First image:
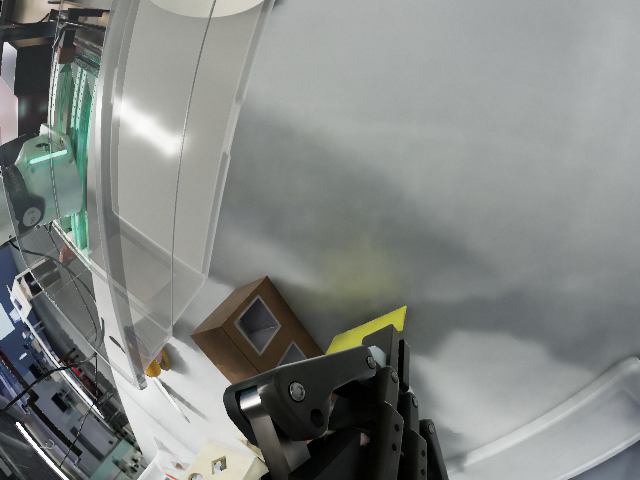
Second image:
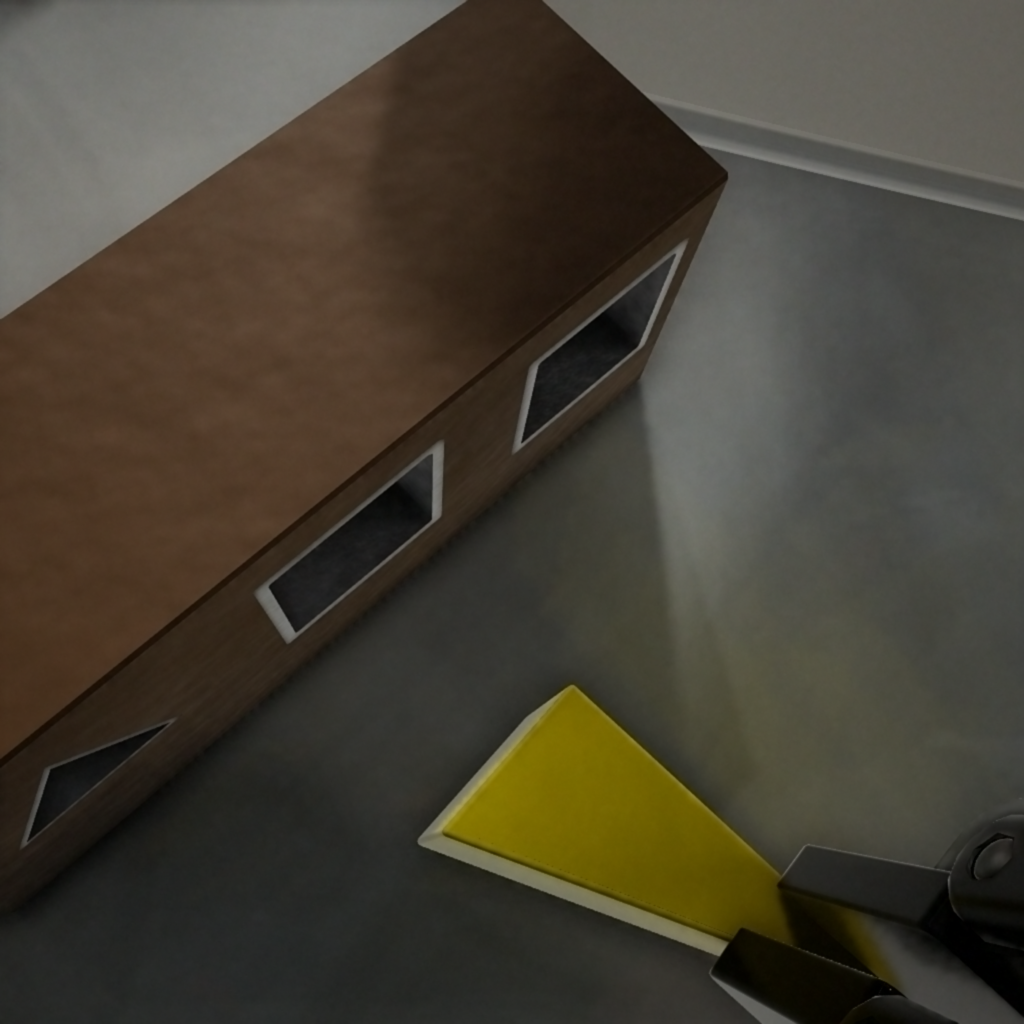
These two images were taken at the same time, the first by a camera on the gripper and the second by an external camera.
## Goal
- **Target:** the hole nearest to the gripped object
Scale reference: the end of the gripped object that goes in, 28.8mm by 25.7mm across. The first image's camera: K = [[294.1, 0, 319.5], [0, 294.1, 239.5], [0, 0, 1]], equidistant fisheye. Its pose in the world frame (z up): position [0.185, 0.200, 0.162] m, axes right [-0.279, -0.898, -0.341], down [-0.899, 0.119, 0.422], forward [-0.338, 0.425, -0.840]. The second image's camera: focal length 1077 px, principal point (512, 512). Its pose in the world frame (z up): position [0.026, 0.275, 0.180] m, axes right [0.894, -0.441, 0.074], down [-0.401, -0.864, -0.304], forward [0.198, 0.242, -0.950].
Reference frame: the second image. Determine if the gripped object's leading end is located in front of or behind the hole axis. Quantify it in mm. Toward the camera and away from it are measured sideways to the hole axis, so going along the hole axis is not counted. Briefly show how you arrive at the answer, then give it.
The second image: leading end at (489, 766), hole at (359, 549)
The first image: leading end at (338, 360), hole at (294, 368)
Let g be the gap along the axis, d the offset away from the second image's camera, and s the offset to the right in the second image
s ≈ -6.6 mm
In the second image it looks 34.1 mm out along the axis: 0.97 g + 0.24 d + 0.01 s = 34.1
In the first image it looks -0.9 mm across the axis (down is positive): -0.75 d - 0.67 s = -0.9
Solving: g = 33.5 mm, d = 7.1 mm
Final answer: Behind, 7.1 mm
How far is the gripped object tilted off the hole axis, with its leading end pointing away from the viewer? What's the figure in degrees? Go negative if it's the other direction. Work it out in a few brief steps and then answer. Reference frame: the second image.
If it were straight, the gripped object would be seen about 89° from end-on
It's seen about 93° from end-on
Its tail end leans 93 - 89 = 4° away from the viewer, so its leading end points toward the viewer
Final answer: -4
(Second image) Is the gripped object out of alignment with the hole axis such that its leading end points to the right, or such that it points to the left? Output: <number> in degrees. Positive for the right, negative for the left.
-5
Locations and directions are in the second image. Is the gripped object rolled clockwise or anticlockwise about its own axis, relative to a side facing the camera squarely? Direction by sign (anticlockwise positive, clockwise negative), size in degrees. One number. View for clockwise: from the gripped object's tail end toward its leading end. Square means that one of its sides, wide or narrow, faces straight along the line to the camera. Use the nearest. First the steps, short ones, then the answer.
Across its leading end, its midline runs from (426, 837) to (548, 699)
Square to the camera, that would run from (425, 836) to (551, 697)
So it's rolled about 11° clockwise
Final answer: -11
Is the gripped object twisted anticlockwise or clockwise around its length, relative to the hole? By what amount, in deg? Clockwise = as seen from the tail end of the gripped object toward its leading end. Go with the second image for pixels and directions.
Clockwise, 6°
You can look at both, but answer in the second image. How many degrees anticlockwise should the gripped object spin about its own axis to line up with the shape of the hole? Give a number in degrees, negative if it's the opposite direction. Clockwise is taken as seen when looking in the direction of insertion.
6
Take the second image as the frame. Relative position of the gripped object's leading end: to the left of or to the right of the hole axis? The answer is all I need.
Left
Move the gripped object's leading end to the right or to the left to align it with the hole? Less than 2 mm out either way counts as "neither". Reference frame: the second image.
Right
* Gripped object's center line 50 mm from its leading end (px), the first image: (400, 338)
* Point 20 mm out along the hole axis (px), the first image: (315, 365)
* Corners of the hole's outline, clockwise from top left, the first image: (292, 343), (311, 366), (297, 394), (275, 370)
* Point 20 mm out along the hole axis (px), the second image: (456, 656)
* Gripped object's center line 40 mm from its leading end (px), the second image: (707, 973)
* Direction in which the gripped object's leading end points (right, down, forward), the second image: [-0.73, -0.68, 0.09]
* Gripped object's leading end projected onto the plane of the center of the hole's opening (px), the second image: (332, 589)
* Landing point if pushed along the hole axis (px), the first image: (303, 366)
